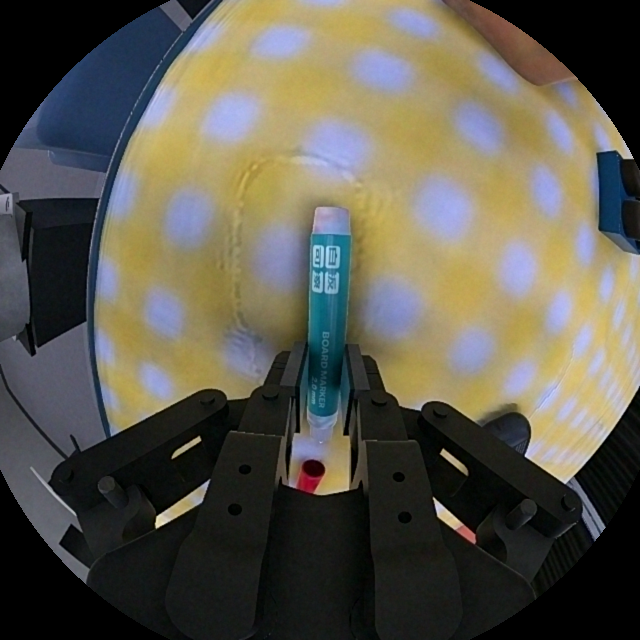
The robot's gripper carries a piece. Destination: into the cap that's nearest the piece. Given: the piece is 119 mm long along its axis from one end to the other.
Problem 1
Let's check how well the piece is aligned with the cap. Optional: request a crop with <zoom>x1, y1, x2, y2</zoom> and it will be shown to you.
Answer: <zoom>250, 380, 370, 500</zoom>
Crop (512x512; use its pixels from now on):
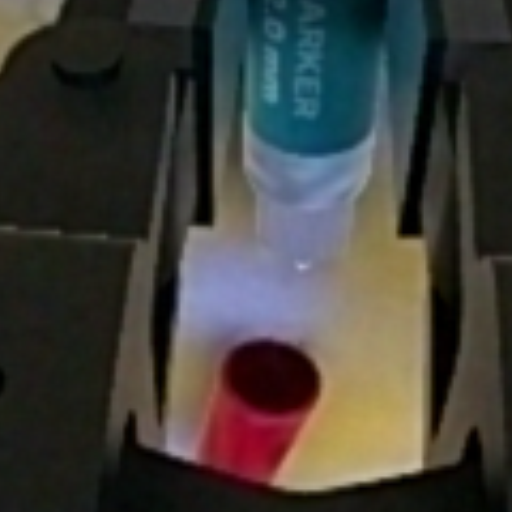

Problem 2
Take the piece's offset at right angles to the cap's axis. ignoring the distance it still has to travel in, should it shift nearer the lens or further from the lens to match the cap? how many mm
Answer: further from the lens, 3.1 mm

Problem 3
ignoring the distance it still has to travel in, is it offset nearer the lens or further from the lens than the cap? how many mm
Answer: nearer the lens, 3.1 mm

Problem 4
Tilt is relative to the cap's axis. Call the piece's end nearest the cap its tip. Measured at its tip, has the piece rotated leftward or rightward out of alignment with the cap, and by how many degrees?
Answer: Rightward, 10°

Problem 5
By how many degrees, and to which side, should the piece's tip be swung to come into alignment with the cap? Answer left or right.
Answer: 10 degrees, left

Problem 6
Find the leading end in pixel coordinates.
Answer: (301, 264)

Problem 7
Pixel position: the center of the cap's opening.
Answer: (271, 377)

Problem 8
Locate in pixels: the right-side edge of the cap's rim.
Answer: (313, 391)

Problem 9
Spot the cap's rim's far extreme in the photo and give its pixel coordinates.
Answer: (283, 346)

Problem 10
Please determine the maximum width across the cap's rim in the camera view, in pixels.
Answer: 88 px

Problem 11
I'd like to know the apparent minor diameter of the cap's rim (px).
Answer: 67 px

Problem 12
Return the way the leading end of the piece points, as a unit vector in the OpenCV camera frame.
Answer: [-0.04, 0.94, 0.34]

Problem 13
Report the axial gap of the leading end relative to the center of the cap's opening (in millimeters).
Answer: 31.6 mm

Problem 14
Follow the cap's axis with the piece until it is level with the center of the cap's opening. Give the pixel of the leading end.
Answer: (255, 388)

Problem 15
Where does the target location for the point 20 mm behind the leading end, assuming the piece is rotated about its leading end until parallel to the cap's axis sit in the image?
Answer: (337, 162)

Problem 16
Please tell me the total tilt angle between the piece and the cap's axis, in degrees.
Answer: 11 deg
